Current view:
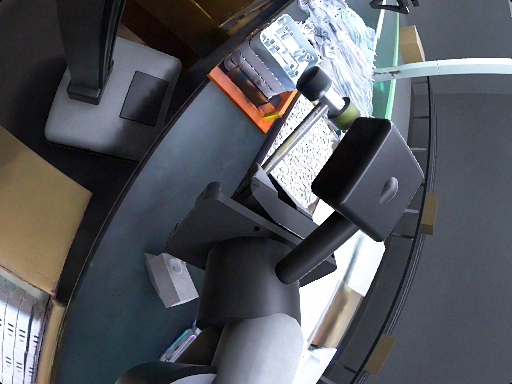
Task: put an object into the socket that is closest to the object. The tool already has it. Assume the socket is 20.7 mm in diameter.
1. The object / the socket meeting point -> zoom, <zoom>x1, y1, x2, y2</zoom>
<zoom>120, 230, 220, 330</zoom>
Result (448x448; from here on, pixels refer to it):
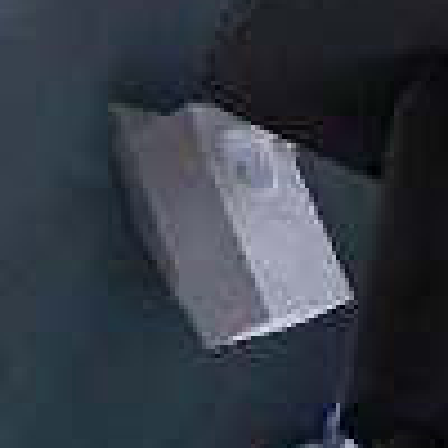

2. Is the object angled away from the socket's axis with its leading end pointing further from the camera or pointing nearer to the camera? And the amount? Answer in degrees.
Further, 20°

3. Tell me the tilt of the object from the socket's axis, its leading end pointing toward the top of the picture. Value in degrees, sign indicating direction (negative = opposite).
-12

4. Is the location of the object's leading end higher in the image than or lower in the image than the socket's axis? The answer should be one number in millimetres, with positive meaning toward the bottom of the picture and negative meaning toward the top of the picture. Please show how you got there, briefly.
Leading end at (285, 142), socket at (250, 159)
Gap along the axis ≈ 14.2 mm
Pushed straight in, it lands at (250, 162)
Its miss has a component of 2.4 px toward the bottom of the picture
Scale that way ≈ 3.37 px/mm
Offset = 2.4 / 3.37 = 0.7 mm
=> 0.7

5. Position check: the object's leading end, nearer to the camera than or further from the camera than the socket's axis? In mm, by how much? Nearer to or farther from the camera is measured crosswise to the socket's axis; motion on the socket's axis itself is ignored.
Unclear from this view: probably between 4.0 mm nearer and 7.0 mm further. A closer look or another angle would help.

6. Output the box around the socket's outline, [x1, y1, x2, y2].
[225, 128, 273, 191]

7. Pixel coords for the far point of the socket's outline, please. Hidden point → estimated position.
(266, 150)

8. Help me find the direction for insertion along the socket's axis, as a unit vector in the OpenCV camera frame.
[-0.84, 0.52, 0.11]
